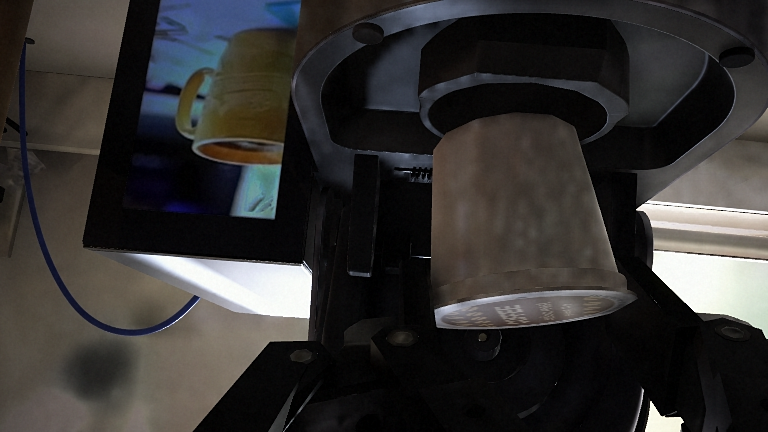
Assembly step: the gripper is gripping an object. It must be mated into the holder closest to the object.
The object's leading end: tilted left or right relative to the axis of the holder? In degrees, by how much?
Left, 8.6 deg

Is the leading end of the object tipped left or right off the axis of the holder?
Left

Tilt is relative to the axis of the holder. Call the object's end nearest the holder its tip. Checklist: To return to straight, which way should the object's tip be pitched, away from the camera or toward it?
The tip should be pitched 2.4° toward the camera.

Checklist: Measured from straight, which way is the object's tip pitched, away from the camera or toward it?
The tip is pitched 2.4° away from the camera.

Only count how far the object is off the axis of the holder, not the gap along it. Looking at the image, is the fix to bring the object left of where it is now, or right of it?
The fix is to bring it right.

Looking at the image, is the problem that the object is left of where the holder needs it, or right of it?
It's left of it.

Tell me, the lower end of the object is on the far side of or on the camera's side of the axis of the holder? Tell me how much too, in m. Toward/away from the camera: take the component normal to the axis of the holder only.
Camera's side, 0.0018 m

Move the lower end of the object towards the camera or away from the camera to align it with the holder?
Away

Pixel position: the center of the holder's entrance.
[515, 118]

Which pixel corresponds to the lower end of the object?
[504, 143]

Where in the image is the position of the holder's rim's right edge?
[606, 119]

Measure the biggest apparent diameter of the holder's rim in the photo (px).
178 px

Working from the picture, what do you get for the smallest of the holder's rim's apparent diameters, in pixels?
69 px

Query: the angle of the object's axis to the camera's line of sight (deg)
66.9 deg

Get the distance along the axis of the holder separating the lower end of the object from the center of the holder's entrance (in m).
0.0076 m

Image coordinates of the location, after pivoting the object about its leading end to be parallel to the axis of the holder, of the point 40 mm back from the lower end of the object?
[498, 296]

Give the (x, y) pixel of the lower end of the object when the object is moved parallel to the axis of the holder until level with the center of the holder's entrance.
[504, 116]
